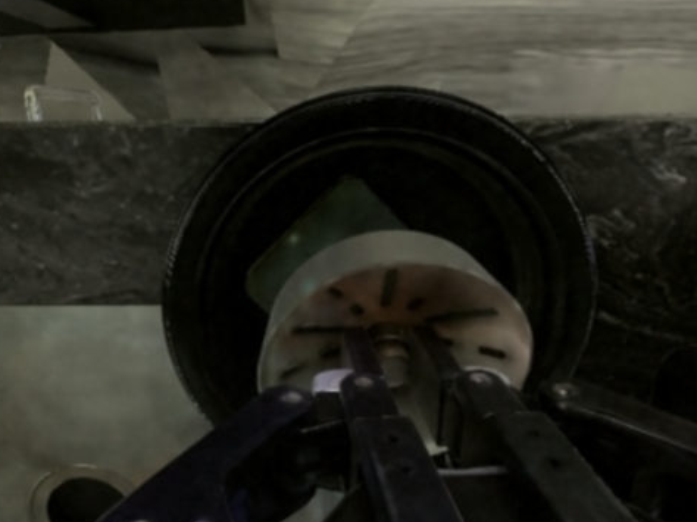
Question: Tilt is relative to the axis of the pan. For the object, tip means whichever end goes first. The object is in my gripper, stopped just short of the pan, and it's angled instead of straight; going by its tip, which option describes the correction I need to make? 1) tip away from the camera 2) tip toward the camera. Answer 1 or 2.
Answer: 1

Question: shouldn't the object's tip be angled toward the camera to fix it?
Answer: no

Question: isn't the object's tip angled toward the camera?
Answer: yes

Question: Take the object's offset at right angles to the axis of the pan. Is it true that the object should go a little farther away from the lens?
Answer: Yes

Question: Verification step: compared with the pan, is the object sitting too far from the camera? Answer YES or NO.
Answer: NO
